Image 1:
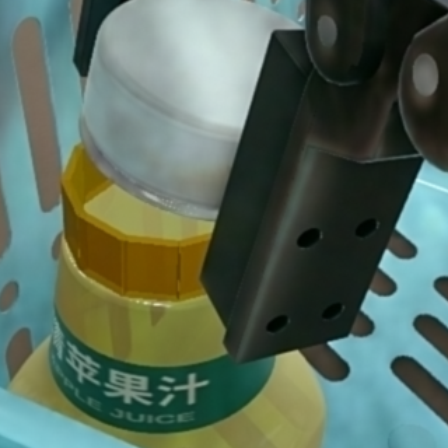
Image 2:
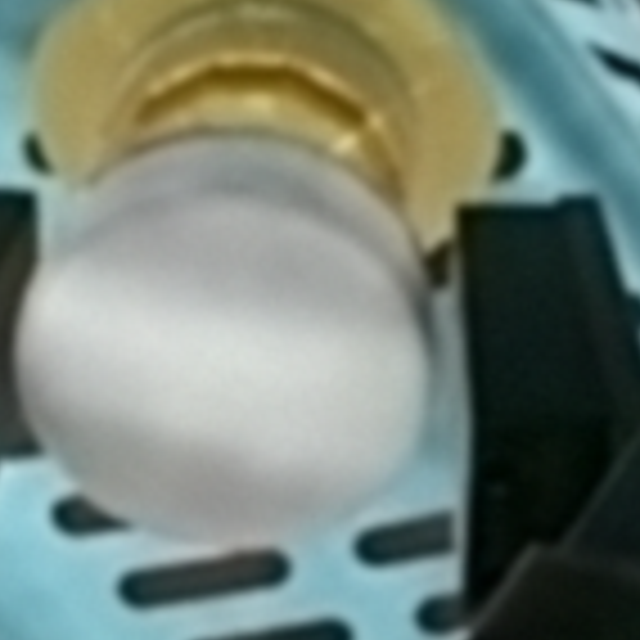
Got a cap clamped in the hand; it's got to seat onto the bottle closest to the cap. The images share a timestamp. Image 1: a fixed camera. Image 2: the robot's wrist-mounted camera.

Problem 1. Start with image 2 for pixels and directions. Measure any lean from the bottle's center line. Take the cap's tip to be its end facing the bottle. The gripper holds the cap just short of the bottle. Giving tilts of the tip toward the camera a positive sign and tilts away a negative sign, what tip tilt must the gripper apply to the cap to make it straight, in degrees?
-9°

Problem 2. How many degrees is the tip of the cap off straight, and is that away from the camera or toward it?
9°, toward the camera

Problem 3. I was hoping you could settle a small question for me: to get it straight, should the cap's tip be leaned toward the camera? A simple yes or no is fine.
No

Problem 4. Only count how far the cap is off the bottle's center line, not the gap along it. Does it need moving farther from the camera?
No.

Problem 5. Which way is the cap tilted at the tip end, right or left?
Right

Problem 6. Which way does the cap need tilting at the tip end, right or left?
Left

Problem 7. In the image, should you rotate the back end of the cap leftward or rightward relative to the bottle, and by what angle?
Rightward, 2°
